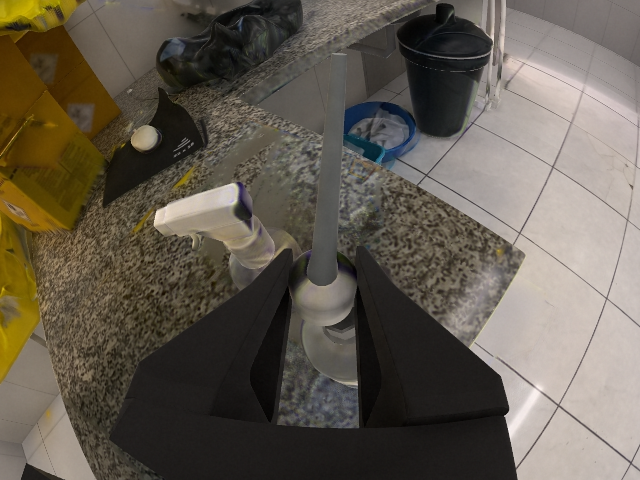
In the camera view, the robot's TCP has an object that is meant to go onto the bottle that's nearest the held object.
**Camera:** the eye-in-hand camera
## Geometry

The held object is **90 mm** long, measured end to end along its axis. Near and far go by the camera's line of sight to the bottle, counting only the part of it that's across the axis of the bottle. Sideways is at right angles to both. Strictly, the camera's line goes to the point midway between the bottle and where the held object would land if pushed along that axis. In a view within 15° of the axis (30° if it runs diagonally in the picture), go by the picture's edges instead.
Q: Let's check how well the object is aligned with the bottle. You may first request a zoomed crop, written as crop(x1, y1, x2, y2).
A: crop(200, 190, 390, 380)
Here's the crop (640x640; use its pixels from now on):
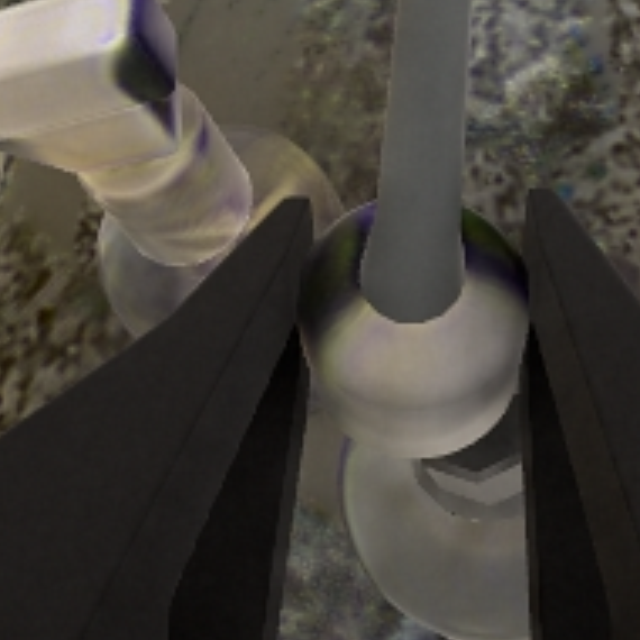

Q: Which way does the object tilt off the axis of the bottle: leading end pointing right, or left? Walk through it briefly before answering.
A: Leading end at (415, 359)
50 mm back along its center line: (406, 125)
If it were straight, that would be at (296, 143)
The difference has a component of 106.1 px right
At about 12.75 px/mm, that's 106.1 / 12.75 = 8.3 mm
Its rear end leans asin(8.3 / 50) = 10° that way, so its leading end points left
=> left

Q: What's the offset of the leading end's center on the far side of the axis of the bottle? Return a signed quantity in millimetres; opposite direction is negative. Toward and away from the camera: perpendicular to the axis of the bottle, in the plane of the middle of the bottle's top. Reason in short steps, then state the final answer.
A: Leading end at (415, 359), bottle at (474, 410)
Gap along the axis ≈ 16.9 mm
Pushed straight on, it lands at (439, 401)
Its miss has a component of 24.5 px away from the camera
Scale that way ≈ 6.96 px/mm
Offset = 24.5 / 6.96 = 3.5 mm
=> 3.5

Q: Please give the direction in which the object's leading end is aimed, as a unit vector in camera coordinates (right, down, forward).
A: [0.02, 0.53, 0.85]

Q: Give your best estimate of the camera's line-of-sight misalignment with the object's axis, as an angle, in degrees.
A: 21
